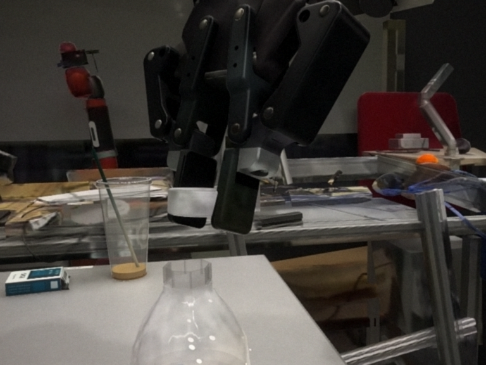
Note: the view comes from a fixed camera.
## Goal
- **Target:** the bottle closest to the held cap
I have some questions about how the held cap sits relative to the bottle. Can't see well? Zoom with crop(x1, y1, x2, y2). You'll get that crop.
crop(110, 130, 280, 300)
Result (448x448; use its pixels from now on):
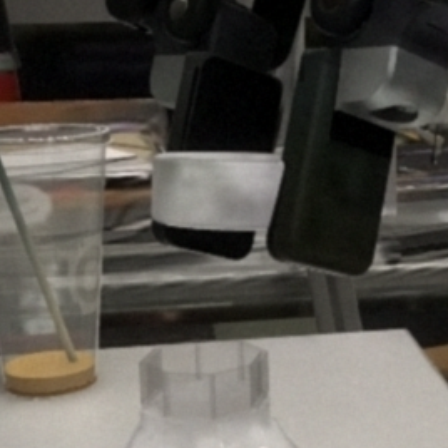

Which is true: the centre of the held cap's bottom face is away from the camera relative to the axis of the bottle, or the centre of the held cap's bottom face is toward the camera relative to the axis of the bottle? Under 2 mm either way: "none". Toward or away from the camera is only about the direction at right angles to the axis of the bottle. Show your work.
Bottom at (233,221), bottle at (203,356)
Gap along the axis ≈ 26.8 mm
Pushed straight on, it lands at (238,364)
Its miss has a component of 10.2 px toward the camera
Scale that way ≈ 1.57 px/mm
Offset = 10.2 / 1.57 = 6.5 mm
Answer: Toward

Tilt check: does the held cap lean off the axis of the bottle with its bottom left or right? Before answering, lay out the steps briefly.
Bottom at (233,221)
10 mm back along its center line: (234,167)
If it were straight, that would be at (231,167)
The difference has a component of 3.4 px right
At about 5.54 px/mm, that's 3.4 / 5.54 = 0.6 mm
Its back end leans asin(0.6 / 10) = 3° that way, so its bottom points left
Answer: Left

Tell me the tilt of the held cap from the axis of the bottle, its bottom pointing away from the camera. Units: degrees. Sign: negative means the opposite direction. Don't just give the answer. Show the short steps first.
Bottom at (233,221)
10 mm back along its center line: (234,167)
If it were straight, that would be at (231,167)
The difference has a component of 0.6 px away from the camera
At about 0.79 px/mm, that's 0.6 / 0.79 = 0.8 mm
Its back end leans asin(0.8 / 10) = 5° that way, so its bottom points toward the camera
Answer: -5
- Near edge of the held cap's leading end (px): (235,230)
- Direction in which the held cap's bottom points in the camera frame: [-0.03, 1.00, 0.03]
